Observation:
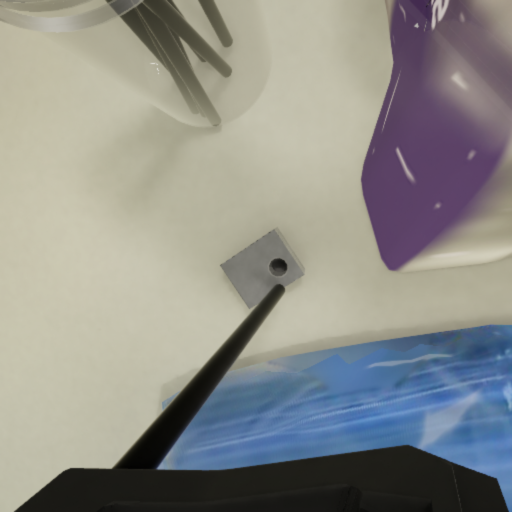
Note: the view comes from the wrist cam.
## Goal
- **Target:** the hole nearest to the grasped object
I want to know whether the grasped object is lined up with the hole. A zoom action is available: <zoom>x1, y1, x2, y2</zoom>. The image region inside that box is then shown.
<zoom>230, 220, 330, 320</zoom>
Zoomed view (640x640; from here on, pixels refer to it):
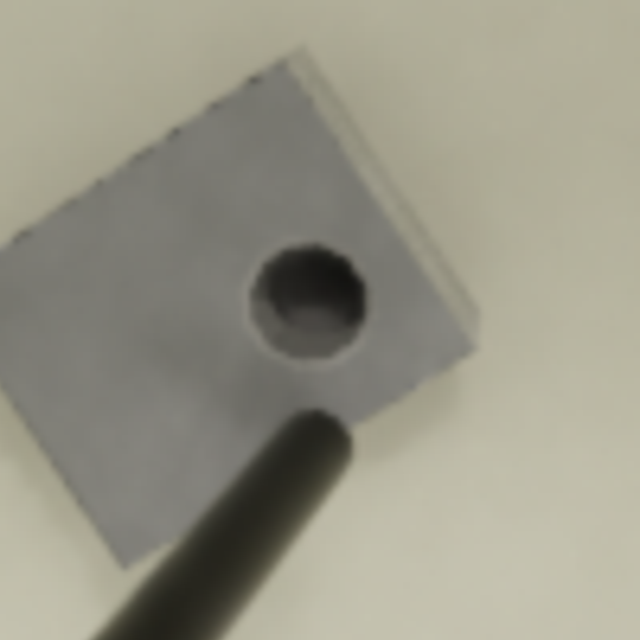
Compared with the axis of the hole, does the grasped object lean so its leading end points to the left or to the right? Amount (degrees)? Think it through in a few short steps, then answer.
Leading end at (314, 449)
50 mm back along its center line: (192, 600)
If it were straight, that would be at (262, 583)
The difference has a component of 71.1 px to the left
At about 11.55 px/mm, that's 71.1 / 11.55 = 6.2 mm
Its tail end leans asin(6.2 / 50) = 7° that way, so its leading end points to the right
=> 7° right
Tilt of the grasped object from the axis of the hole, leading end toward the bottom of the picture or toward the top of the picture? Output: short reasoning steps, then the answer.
Leading end at (314, 449)
50 mm back along its center line: (192, 600)
If it were straight, that would be at (262, 583)
The difference has a component of 20.8 px toward the bottom of the picture
At about 11.26 px/mm, that's 20.8 / 11.26 = 1.8 mm
Its tail end leans asin(1.8 / 50) = 2° that way, so its leading end points toward the top of the picture
=> Up
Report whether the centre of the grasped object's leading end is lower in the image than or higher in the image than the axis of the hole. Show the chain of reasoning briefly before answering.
Leading end at (314, 449), hole at (308, 303)
Gap along the axis ≈ 11.4 mm
Pushed straight in, it lands at (323, 425)
Its miss has a component of 121.7 px toward the bottom of the picture
Scale that way ≈ 8.84 px/mm
Offset = 121.7 / 8.84 = 13.8 mm
=> Lower
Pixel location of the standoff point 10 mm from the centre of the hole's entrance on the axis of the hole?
(300, 319)
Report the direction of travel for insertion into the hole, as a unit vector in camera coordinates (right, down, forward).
[0.15, -0.14, 0.98]
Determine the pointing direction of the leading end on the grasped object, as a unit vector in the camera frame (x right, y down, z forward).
[0.27, -0.17, 0.95]
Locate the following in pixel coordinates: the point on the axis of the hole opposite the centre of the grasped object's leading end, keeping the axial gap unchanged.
(298, 321)
